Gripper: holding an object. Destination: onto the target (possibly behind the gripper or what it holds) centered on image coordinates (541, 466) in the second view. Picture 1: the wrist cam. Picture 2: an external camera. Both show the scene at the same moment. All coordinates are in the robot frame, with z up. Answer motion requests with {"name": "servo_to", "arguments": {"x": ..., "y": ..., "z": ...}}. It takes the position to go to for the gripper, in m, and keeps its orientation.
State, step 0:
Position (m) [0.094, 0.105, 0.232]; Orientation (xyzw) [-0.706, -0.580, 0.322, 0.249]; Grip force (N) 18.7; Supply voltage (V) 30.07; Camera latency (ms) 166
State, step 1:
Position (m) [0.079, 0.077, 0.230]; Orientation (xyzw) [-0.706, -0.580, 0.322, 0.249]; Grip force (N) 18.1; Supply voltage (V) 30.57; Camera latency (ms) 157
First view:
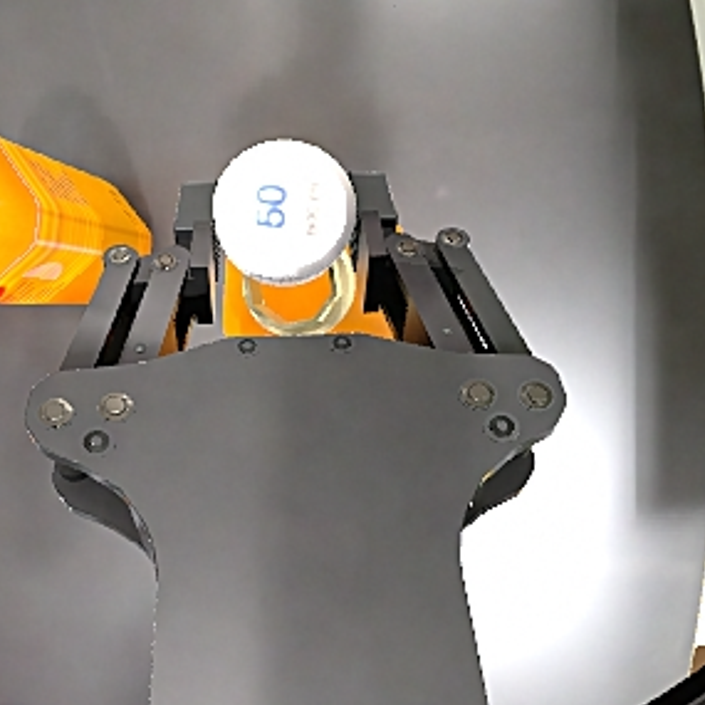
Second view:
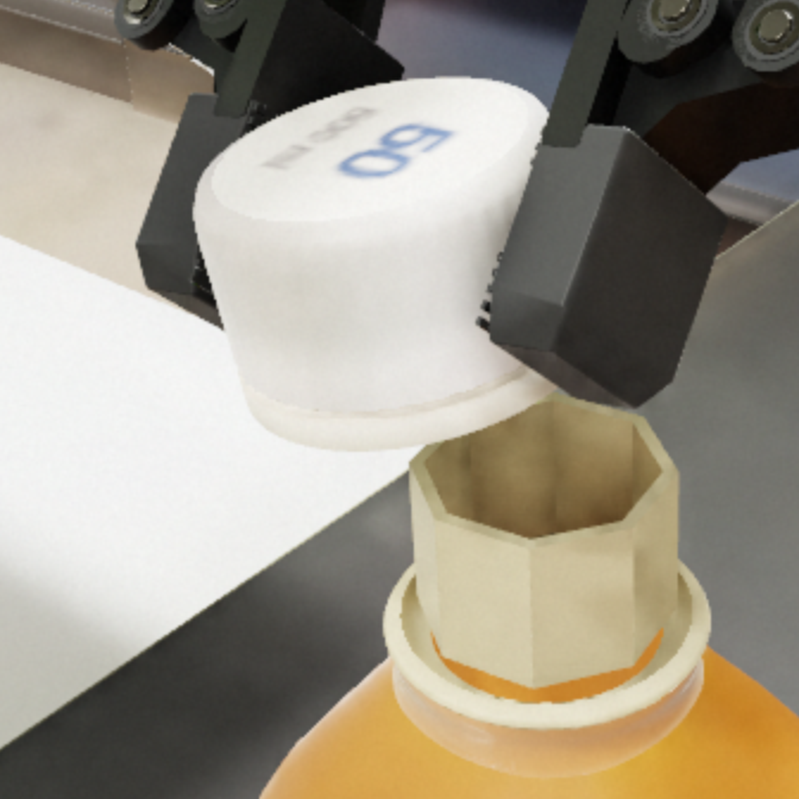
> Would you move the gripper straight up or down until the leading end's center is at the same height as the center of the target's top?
{"name": "servo_to", "arguments": {"x": 0.079, "y": 0.077, "z": 0.210}}
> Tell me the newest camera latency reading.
157 ms
